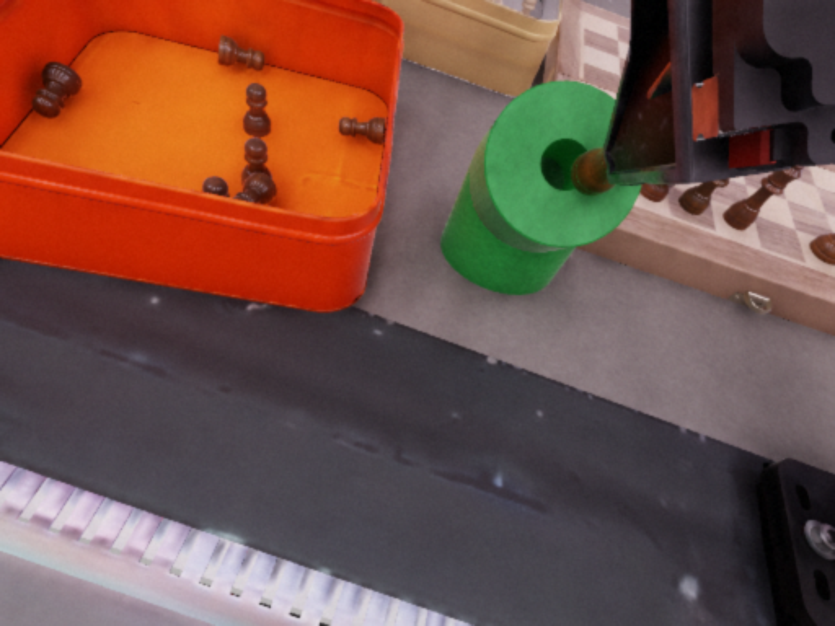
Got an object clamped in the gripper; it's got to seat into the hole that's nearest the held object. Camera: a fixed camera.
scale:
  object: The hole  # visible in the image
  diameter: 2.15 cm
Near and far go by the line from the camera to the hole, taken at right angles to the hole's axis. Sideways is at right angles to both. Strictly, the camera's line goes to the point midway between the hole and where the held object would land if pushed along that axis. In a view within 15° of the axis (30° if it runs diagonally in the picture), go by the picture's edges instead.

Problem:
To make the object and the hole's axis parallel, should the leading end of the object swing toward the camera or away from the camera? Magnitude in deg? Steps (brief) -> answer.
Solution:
If it were straight, the object would be seen about 26° from end-on
It's seen about 26° from end-on
Its rear end leans 26 - 26 = 0°
Final answer: 0 degrees
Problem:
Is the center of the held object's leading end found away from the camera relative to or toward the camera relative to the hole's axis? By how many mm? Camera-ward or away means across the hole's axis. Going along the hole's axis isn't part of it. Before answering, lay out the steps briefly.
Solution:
Leading end at (591, 174), hole at (565, 164)
Gap along the axis ≈ 1.8 mm
Pushed straight in, it lands at (589, 175)
Its miss has a component of 16.1 px away from the camera
Scale that way ≈ 2.35 px/mm
Offset = 16.1 / 2.35 = 6.9 mm
Final answer: Away, 6.9 mm
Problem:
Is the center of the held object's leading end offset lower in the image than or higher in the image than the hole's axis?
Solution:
Lower
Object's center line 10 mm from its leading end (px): (601, 168)
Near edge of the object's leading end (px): (572, 185)
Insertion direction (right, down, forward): [-0.08, -0.06, 1.00]
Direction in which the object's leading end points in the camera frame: [-0.07, -0.06, 1.00]
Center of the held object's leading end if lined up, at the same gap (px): (567, 163)
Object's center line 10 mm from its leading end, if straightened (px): (601, 169)
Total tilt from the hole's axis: 0 degrees
